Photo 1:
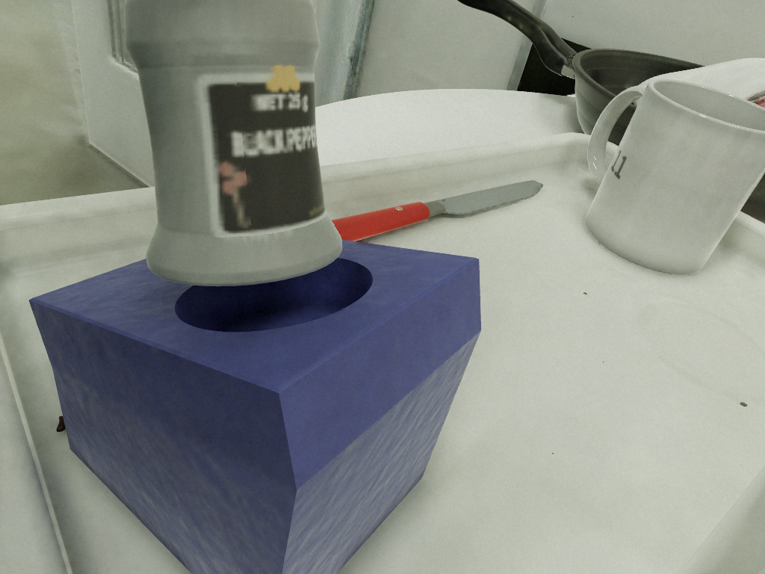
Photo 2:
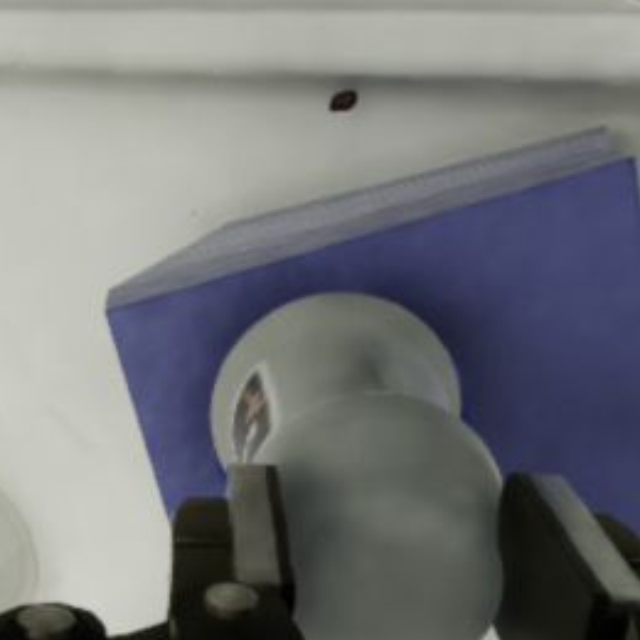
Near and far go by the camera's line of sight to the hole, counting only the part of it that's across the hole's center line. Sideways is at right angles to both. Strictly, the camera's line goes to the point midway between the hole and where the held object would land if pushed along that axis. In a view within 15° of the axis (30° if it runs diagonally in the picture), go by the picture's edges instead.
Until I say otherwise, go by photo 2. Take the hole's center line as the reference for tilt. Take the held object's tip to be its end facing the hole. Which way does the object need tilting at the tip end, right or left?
Left
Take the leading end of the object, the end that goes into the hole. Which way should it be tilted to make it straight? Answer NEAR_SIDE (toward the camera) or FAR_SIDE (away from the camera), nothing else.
FAR_SIDE
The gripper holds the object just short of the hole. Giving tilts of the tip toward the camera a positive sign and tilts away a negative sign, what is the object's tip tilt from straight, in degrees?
+3°
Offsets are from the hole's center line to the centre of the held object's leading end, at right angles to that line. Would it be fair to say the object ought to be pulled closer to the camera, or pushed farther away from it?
pushed
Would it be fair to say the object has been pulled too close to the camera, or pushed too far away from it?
pulled
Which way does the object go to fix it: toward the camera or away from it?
Away from the camera, 7.5 mm.
